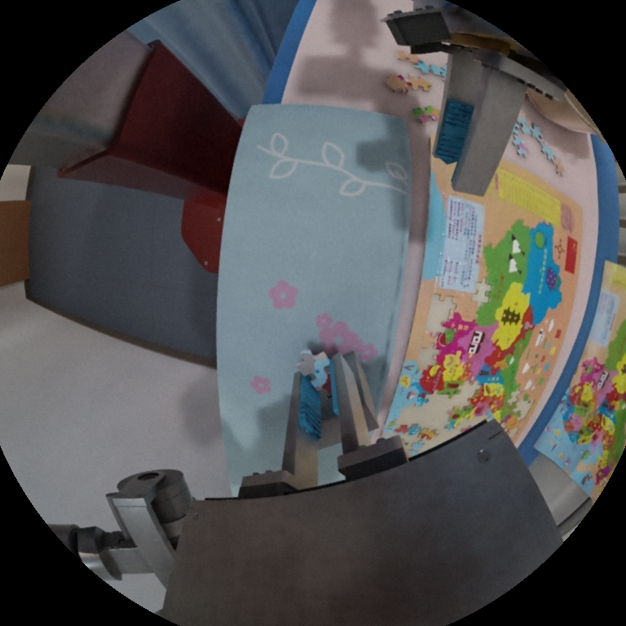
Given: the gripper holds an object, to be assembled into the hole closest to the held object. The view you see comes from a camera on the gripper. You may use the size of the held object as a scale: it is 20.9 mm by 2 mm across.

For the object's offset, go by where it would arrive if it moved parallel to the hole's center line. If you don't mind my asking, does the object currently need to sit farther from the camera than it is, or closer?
farther

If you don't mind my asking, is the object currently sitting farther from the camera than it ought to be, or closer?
closer

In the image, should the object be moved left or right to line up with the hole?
Right

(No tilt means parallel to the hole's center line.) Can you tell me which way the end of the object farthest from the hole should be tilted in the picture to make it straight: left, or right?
Right

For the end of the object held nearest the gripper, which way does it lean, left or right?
left

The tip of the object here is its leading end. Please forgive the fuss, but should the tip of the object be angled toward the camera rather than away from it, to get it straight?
Yes
